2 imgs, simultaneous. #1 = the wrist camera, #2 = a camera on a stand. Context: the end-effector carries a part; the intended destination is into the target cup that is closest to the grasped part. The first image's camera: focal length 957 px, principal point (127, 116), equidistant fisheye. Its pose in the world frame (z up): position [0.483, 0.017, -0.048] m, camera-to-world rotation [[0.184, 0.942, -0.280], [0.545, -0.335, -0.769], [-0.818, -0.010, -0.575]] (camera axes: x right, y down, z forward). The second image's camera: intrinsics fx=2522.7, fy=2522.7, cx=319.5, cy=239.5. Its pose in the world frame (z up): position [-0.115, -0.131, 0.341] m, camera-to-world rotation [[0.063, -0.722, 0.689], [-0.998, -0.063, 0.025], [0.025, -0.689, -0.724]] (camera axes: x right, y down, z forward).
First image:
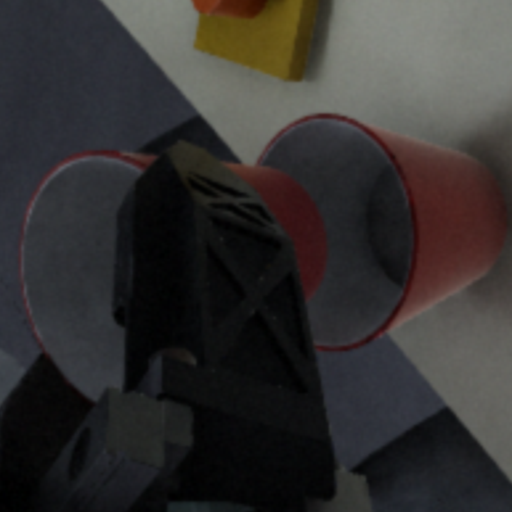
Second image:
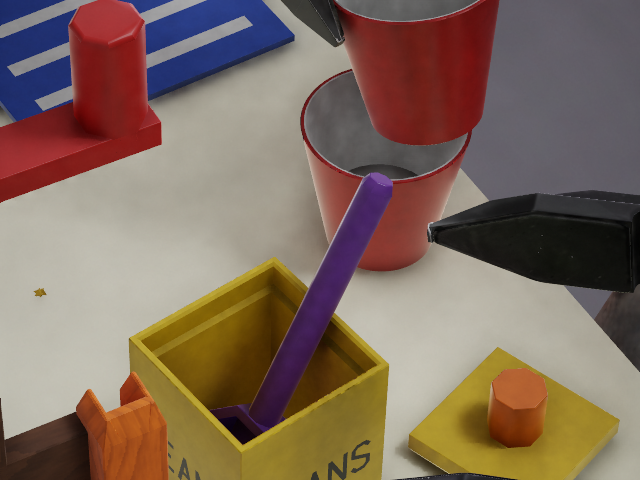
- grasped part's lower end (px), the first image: (263, 241)
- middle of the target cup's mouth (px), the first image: (322, 233)
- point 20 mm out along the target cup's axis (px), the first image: (257, 240)
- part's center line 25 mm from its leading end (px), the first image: (193, 263)
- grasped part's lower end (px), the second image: (426, 113)
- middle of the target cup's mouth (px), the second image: (386, 122)
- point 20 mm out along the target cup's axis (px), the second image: (389, 75)
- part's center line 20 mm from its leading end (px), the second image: (421, 59)
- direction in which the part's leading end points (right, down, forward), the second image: [0.11, 0.80, 0.60]
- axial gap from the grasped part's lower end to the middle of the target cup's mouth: 6.5 mm
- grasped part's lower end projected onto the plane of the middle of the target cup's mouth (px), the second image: (425, 128)
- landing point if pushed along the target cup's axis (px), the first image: (283, 239)
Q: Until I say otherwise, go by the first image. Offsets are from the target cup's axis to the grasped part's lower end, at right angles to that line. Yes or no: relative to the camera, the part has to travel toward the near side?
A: Yes
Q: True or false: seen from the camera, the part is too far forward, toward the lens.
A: False
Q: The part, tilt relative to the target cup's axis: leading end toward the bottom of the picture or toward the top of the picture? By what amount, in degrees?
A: 7 degrees up
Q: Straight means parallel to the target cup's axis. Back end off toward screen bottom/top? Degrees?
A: Toward screen bottom, 7°
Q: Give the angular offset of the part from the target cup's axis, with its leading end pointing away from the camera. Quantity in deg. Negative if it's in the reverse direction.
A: 10
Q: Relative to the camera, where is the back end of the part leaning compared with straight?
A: Toward the camera
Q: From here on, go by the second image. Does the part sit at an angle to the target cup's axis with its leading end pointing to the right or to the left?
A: right
